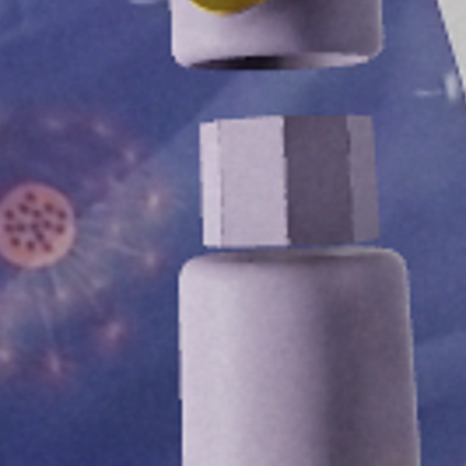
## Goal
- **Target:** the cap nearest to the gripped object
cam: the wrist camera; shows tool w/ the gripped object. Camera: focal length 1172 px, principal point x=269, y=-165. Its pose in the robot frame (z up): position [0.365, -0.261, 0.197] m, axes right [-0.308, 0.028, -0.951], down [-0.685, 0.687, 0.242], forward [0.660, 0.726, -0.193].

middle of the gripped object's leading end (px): x=286, y=120
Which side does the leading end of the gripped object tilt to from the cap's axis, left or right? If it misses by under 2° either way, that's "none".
none
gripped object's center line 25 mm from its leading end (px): x=298, y=399
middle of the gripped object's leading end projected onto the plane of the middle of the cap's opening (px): x=283, y=60
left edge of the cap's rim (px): x=187, y=66
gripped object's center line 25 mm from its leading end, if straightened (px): x=297, y=398
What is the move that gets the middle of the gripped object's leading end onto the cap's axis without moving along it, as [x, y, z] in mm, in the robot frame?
[1.2, 2.1, 0.2]
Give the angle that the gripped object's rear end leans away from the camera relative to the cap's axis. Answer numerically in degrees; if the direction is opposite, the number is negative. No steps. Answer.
-0.9
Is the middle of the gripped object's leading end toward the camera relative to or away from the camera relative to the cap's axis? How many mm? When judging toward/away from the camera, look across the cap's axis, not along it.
Unclear from this view: probably between 8.0 mm toward and 10.0 mm away. A closer look or another angle would help.
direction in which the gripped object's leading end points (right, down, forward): [-0.04, -0.96, 0.29]
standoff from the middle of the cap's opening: 5.9 mm
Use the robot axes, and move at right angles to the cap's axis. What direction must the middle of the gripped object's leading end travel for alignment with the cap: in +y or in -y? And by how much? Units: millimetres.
Unclear from this view: somewhere between 7.0 mm -y and 12.0 mm +y. A closer look or another angle would help.
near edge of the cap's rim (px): x=278, y=53
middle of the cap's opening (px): x=278, y=62
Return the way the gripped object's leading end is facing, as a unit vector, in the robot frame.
[0.86, -0.45, -0.25]
